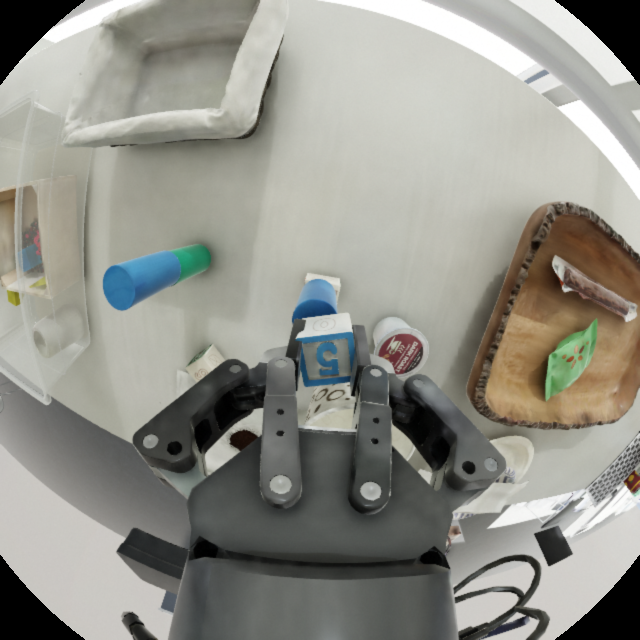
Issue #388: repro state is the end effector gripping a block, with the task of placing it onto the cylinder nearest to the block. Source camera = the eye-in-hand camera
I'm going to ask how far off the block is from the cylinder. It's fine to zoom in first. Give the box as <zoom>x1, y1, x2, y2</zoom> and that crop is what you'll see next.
<zoom>240, 260, 370, 390</zoom>
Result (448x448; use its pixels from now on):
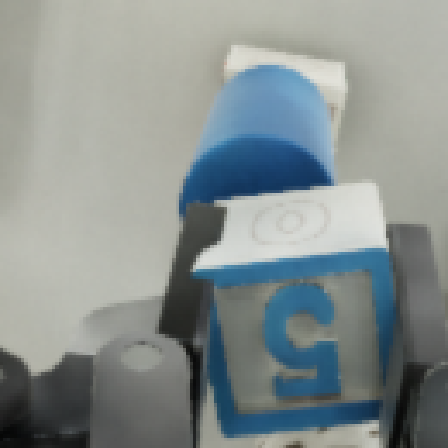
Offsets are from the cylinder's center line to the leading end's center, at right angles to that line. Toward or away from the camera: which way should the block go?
Toward the camera
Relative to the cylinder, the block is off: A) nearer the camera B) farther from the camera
B
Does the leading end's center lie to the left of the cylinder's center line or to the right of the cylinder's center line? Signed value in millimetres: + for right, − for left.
+8.6
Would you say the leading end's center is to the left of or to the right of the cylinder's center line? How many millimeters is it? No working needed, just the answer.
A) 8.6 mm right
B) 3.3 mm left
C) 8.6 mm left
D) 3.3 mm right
A
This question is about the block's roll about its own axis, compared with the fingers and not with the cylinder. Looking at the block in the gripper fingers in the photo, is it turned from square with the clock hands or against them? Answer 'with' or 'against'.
against
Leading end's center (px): (303, 268)
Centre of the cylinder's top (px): (258, 211)
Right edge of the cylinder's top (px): (339, 216)
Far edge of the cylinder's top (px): (255, 284)
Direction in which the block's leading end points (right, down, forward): [0.03, -0.36, 0.93]
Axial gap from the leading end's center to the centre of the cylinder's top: 7.1 mm
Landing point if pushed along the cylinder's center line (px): (303, 252)
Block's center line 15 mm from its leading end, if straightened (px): (303, 307)
